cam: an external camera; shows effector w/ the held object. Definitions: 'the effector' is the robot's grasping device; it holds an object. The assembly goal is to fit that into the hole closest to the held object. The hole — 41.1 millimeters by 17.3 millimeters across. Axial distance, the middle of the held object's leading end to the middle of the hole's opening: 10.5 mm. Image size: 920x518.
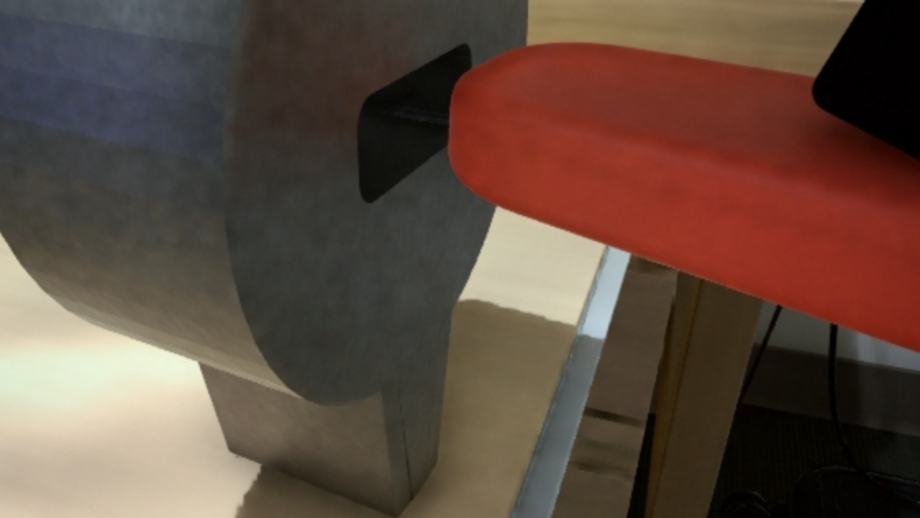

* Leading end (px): (474, 101)
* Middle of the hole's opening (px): (420, 117)
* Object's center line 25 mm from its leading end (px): (625, 137)
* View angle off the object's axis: 62°
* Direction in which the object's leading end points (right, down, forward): [-0.82, -0.32, 0.47]
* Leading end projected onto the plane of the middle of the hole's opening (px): (414, 92)
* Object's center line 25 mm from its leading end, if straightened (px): (632, 126)
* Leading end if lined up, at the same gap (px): (478, 127)

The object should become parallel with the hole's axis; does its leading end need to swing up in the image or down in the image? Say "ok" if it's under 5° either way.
ok

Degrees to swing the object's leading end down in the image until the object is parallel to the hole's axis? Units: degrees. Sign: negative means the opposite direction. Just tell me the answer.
4

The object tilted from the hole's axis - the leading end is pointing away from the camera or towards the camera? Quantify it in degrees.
6° away

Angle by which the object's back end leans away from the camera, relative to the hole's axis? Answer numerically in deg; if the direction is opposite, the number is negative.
-6

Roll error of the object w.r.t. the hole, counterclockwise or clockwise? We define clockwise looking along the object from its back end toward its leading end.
Counterclockwise

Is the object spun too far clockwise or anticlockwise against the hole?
anticlockwise

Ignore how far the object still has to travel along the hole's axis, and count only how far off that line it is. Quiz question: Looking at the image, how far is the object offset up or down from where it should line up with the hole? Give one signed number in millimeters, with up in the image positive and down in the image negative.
+3.8 mm

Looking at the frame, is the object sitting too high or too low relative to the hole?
Too high

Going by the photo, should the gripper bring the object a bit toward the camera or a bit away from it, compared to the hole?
A bit away from the camera, 3.8 mm.

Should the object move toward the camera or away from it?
away
